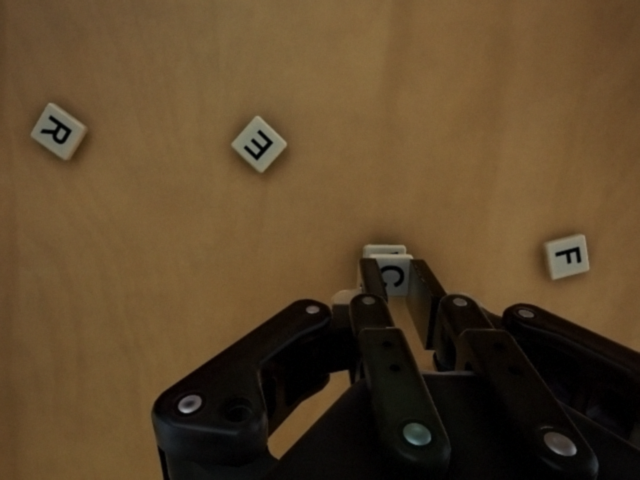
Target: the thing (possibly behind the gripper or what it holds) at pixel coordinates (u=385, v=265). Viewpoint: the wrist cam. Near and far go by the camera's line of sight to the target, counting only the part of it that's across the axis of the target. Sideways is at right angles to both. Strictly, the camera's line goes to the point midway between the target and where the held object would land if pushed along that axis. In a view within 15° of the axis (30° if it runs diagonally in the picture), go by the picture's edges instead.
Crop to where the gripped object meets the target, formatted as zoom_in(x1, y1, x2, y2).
zoom_in(330, 200, 430, 300)
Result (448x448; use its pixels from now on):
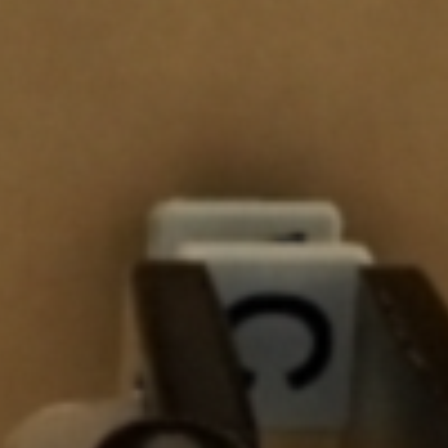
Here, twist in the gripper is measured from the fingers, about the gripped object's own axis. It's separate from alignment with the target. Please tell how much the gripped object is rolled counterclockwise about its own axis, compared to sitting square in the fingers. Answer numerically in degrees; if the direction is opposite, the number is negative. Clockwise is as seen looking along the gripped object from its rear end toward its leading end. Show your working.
Across its leading end, its midline runs from (169, 330) to (360, 332)
Square in the fingers, that would run from (169, 329) to (360, 332)
So it's rolled about 0°
Answer: 0
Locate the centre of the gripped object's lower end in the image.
(265, 331)
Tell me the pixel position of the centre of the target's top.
(249, 294)
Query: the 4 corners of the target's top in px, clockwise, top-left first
(164, 206), (345, 209), (333, 380), (157, 377)
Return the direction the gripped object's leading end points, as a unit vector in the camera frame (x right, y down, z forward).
[0.00, -0.27, 0.96]
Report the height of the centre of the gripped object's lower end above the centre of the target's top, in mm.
12.5 mm
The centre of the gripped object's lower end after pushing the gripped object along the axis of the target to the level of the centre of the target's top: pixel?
(246, 295)
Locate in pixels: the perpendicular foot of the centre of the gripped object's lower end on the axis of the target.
(269, 330)
